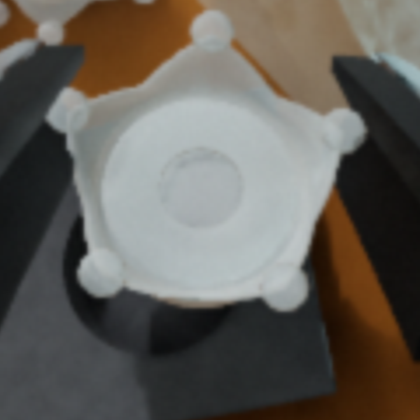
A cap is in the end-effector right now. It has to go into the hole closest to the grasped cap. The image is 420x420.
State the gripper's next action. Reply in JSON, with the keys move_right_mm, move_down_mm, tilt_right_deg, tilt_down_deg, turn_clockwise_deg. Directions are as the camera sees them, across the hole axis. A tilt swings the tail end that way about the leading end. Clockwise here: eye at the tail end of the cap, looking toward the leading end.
{"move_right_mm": -12.2, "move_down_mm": 8.5, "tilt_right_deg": -10, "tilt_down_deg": 4, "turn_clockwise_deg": 0}

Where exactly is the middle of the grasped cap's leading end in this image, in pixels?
(200, 211)

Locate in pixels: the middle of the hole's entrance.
(150, 262)

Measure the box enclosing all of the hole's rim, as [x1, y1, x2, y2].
[63, 172, 243, 356]

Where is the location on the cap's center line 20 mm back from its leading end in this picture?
(201, 178)

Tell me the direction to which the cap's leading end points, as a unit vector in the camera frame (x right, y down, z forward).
[-0.01, 0.21, 0.98]

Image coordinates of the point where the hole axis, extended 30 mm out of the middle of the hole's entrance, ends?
(112, 238)

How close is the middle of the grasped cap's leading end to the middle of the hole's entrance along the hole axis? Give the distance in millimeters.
Hard to tell at this size: about 7 to 23 mm. A closer look would help.

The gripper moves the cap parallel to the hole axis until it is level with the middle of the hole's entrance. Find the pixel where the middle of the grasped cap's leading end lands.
(207, 221)
